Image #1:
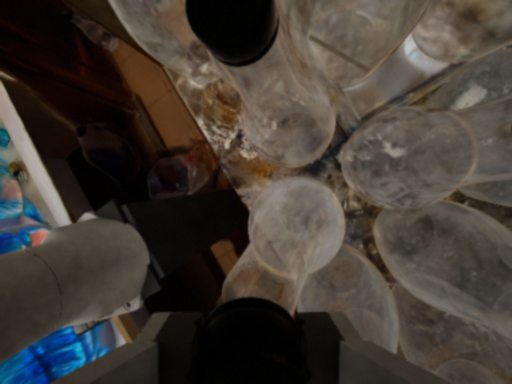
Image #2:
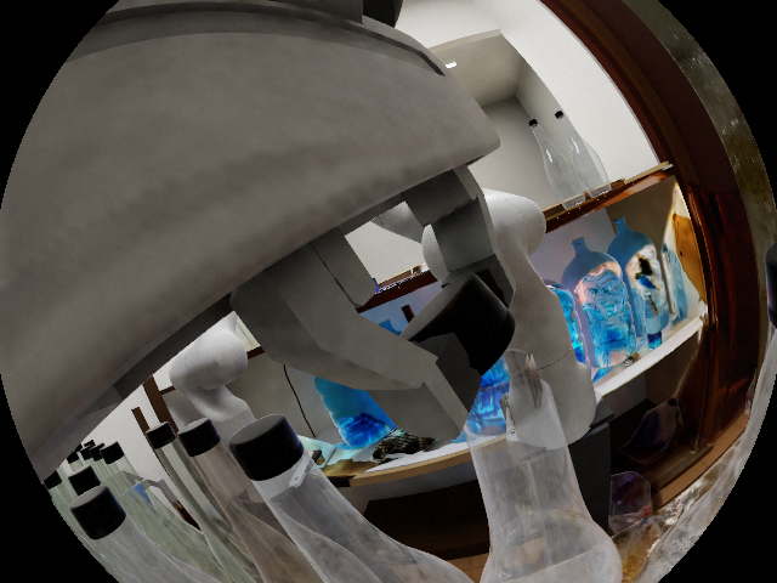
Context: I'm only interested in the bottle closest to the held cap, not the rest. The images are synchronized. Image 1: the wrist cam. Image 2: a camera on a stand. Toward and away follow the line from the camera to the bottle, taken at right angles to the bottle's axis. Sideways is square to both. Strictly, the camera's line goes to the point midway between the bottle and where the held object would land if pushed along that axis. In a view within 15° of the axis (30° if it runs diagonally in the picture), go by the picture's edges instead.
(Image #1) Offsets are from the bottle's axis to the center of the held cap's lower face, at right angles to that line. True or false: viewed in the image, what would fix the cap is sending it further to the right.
False

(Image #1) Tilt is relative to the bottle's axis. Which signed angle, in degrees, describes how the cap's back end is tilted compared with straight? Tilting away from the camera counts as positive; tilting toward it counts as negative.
+8°

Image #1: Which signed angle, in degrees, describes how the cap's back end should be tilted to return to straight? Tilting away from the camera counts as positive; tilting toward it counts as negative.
-8°

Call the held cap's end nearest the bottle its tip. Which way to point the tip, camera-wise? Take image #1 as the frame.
Away from the camera.

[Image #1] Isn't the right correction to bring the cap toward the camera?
Yes

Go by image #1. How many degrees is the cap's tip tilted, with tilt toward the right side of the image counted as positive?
-19°

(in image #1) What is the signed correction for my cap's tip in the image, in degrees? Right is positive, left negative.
19°
